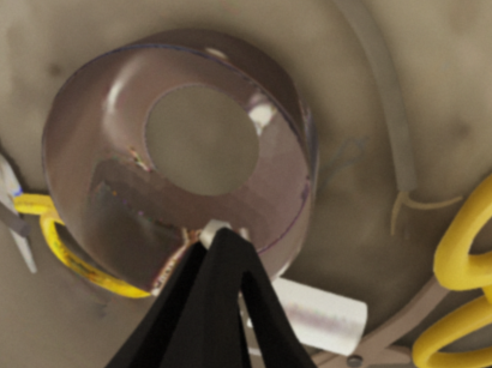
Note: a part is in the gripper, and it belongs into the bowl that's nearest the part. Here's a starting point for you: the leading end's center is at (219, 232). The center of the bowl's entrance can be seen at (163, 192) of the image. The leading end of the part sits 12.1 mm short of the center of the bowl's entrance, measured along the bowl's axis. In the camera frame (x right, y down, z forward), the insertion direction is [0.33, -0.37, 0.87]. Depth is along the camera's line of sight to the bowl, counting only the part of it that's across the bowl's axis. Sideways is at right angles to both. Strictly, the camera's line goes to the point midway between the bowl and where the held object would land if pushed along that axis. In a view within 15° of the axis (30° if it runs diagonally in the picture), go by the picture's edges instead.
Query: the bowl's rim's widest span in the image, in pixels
286

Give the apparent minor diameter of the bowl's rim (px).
232

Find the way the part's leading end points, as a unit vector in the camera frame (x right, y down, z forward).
[0.34, -0.36, 0.87]

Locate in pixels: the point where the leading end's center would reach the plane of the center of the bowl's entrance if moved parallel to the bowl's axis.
(228, 213)

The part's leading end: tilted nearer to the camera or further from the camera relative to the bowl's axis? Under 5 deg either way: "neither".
neither
